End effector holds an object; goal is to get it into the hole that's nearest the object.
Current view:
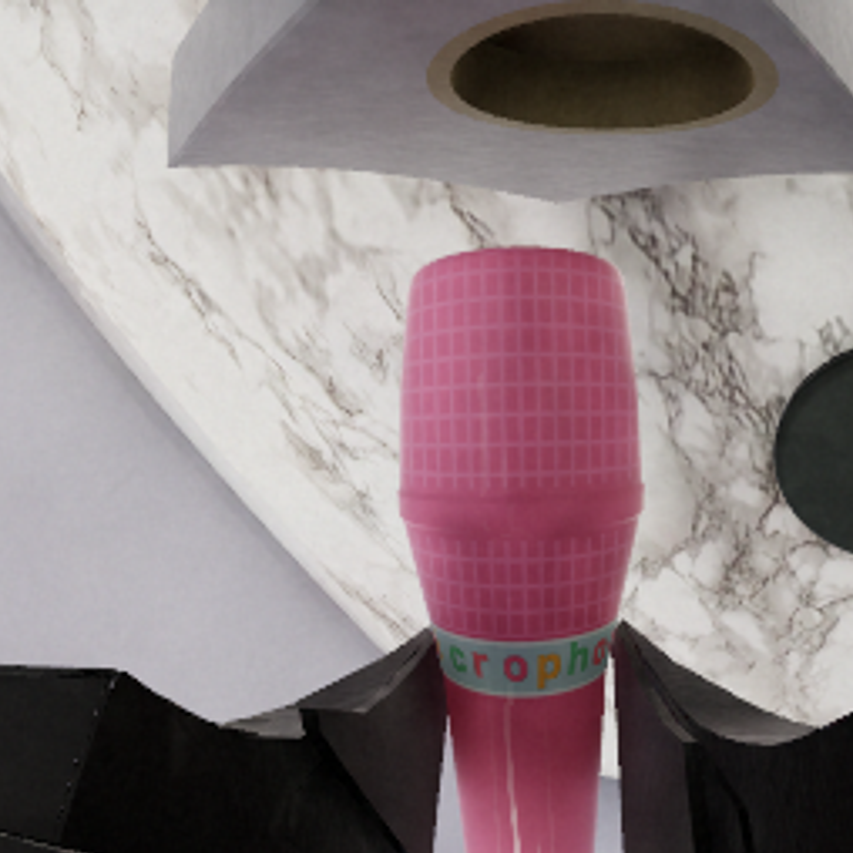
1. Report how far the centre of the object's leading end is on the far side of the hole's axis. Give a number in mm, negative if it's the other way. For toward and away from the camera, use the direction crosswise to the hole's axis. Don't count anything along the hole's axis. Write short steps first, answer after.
Leading end at (516, 266), hole at (602, 82)
Gap along the axis ≈ 25.9 mm
Pushed straight in, it lands at (513, 143)
Its miss has a component of 59.6 px away from the camera
Scale that way ≈ 2.02 px/mm
Offset = 59.6 / 2.02 = 29.5 mm
=> +29.5
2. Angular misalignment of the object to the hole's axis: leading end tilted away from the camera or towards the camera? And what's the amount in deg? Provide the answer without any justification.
4 deg away
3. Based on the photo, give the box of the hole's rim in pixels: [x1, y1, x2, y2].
[450, 14, 753, 129]
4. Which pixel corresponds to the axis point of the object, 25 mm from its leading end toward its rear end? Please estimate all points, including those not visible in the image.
(518, 392)
